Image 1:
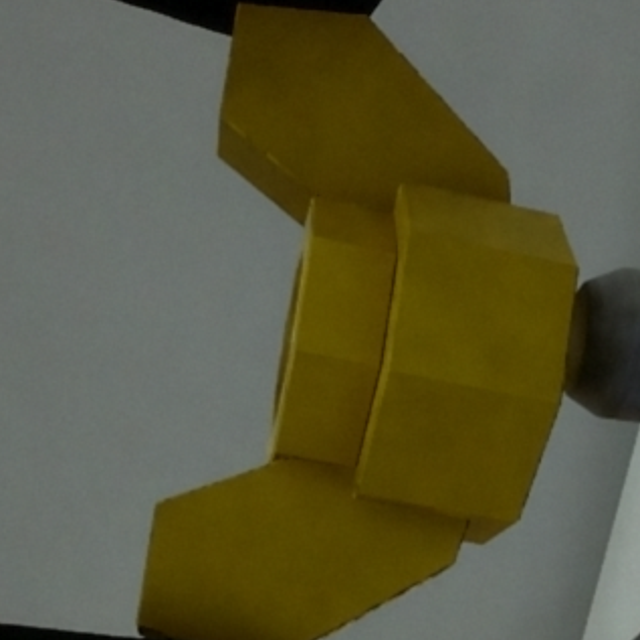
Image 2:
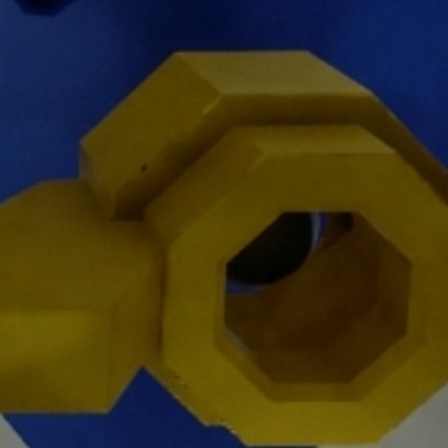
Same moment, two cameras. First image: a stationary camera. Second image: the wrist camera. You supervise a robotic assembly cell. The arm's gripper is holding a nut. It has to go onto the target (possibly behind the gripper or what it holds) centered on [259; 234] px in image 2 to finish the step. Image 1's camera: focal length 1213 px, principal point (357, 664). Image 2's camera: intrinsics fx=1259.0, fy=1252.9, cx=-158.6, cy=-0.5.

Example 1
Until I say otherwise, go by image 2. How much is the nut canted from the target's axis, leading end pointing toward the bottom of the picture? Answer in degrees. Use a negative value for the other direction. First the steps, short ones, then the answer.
Leading end at (231, 200)
30 mm back along its center line: (334, 319)
If it were straight, that would be at (321, 289)
The difference has a component of 30.0 px toward the bottom of the picture
At about 11.17 px/mm, that's 30.0 / 11.17 = 2.7 mm
Its rear end leans asin(2.7 / 30) = 5° that way, so its leading end points toward the top of the picture
Answer: -5

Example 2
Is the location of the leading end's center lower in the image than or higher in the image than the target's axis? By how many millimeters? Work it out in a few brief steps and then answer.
Leading end at (231, 200), target at (259, 234)
Gap along the axis ≈ 4.1 mm
Pushed straight on, it lands at (222, 190)
Its miss has a component of 43.1 px toward the top of the picture
Scale that way ≈ 8.59 px/mm
Offset = 43.1 / 8.59 = 5.0 mm
Answer: 5.0 mm higher

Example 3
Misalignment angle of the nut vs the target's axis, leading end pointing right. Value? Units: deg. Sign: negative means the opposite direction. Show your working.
Leading end at (231, 200)
30 mm back along its center line: (334, 319)
If it were straight, that would be at (321, 289)
The difference has a component of 15.1 px right
At about 11.76 px/mm, that's 15.1 / 11.76 = 1.3 mm
Its rear end leans asin(1.3 / 30) = 2° that way, so its leading end points left
Answer: -2
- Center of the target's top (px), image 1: (574, 339)
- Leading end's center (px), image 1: (524, 387)
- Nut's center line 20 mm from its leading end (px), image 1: (350, 352)
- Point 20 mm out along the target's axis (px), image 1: (391, 316)
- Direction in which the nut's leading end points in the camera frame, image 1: [0.98, 0.16, 0.14]
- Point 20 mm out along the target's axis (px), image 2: (316, 292)
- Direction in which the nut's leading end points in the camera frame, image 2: [0.01, -0.19, 0.98]
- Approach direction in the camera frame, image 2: [0.05, -0.10, 0.99]
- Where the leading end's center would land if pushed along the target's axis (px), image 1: (559, 391)

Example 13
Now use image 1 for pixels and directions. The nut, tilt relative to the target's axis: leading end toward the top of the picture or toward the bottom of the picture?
Down

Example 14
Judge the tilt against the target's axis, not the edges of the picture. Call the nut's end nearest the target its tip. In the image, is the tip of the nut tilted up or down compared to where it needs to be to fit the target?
down
